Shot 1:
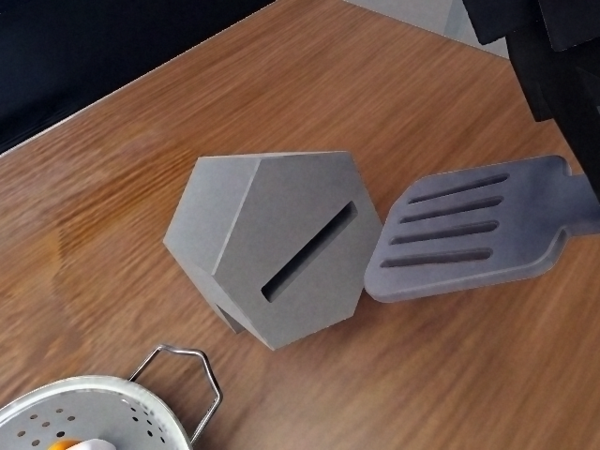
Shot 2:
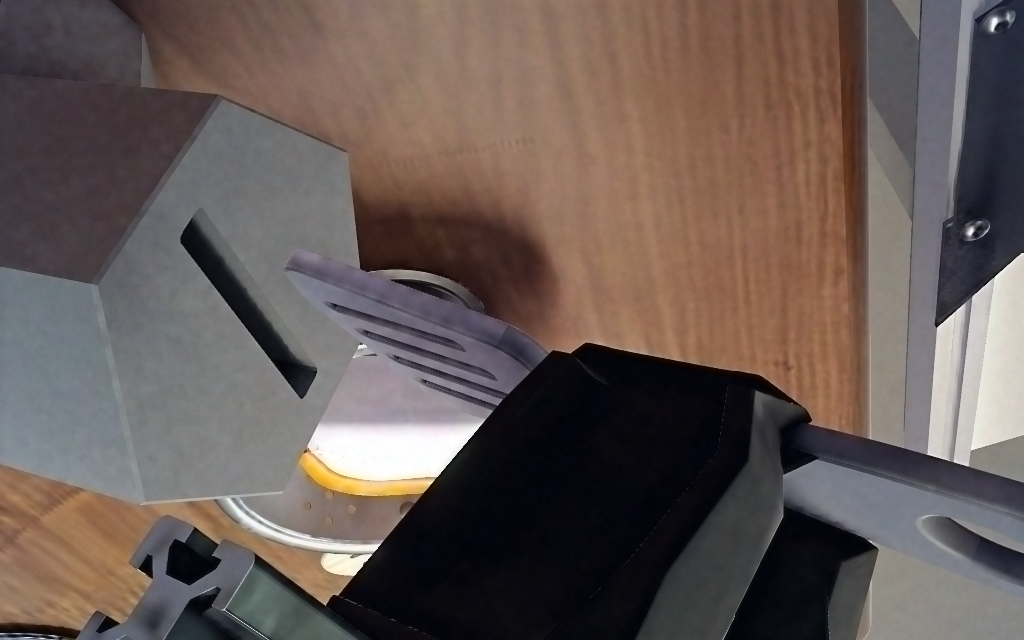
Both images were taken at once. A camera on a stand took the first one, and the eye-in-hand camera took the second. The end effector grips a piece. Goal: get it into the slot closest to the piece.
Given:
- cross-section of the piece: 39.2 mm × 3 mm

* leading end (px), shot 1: (381, 237)
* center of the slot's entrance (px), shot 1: (313, 248)
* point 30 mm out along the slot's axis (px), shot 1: (390, 274)
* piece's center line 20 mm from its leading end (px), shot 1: (453, 225)
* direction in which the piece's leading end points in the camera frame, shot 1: [-0.61, 0.16, 0.78]
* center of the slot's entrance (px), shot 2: (255, 311)
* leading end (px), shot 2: (354, 326)
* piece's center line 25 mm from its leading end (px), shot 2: (484, 369)
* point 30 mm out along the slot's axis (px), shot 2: (428, 344)
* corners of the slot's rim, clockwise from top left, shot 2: (200, 204), (319, 370), (302, 401), (177, 239)
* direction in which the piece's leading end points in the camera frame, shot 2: [-0.72, -0.20, 0.66]
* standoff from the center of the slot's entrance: 22.8 mm
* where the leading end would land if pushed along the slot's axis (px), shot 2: (221, 301)
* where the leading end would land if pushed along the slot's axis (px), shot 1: (324, 224)
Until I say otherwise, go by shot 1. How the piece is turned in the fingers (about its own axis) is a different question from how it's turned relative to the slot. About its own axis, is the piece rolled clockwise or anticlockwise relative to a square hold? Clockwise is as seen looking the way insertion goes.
anticlockwise
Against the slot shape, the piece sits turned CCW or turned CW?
CCW
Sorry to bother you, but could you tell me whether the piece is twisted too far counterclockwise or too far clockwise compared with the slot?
Counterclockwise
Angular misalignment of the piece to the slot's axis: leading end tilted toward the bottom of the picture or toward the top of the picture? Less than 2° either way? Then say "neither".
down
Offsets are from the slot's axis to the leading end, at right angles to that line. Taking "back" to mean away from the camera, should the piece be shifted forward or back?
forward
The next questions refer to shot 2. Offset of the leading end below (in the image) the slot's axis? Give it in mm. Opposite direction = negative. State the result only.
-0.6
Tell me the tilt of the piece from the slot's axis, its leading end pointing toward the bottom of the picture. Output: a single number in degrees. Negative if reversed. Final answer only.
-5
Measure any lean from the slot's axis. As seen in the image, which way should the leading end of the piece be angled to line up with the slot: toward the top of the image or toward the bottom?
bottom
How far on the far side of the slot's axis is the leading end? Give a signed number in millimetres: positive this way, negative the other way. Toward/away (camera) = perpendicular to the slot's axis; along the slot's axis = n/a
-8.5
